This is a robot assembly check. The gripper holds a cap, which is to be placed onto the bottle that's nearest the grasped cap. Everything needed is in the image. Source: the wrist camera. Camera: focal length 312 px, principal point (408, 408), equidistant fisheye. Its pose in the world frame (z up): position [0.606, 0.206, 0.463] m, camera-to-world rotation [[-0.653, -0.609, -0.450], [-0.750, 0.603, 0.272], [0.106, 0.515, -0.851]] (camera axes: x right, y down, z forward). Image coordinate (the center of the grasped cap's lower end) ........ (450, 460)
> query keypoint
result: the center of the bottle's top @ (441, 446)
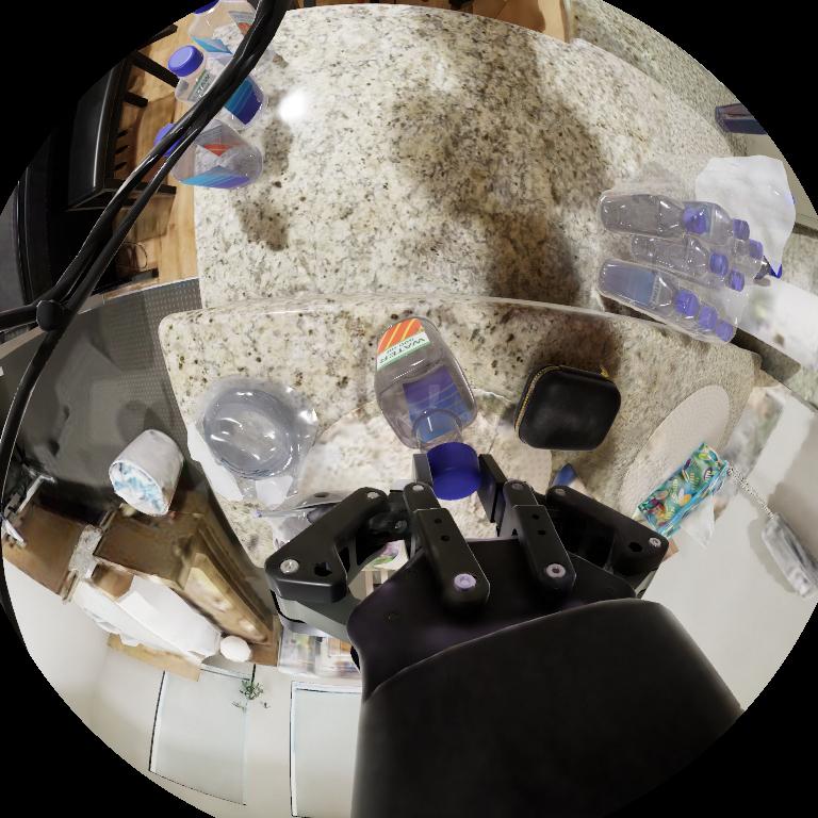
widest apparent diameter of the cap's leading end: 55 px
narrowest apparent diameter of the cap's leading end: 36 px
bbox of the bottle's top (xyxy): [419, 427, 463, 463]
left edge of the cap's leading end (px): (423, 466)
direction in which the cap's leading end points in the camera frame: [-0.01, -0.63, 0.77]
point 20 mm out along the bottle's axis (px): (449, 469)
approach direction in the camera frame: [-0.11, -0.52, 0.85]
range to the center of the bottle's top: 17.7 cm
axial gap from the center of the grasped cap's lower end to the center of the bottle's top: 7.7 mm
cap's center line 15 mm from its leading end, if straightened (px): (456, 479)
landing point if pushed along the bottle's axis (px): (447, 452)

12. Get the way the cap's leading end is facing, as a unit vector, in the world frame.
[0.04, -0.16, -0.99]

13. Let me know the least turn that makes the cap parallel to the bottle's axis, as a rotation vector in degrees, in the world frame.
[9, 3, 0]

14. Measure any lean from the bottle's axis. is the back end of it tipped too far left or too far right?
left

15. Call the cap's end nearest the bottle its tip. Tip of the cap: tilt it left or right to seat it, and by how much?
Left by 7.6°

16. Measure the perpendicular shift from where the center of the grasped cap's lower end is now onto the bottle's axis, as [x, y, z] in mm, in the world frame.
[6.0, -0.3, 0.0]

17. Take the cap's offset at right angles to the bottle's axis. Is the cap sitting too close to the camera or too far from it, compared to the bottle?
Too far

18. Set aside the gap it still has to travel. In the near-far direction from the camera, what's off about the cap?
It's too far from the camera.

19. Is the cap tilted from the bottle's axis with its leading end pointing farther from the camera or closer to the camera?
closer

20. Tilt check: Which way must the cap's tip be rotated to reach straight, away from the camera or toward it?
The tip must be rotated 6.2° away from the camera.
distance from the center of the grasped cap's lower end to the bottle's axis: 6.1 mm
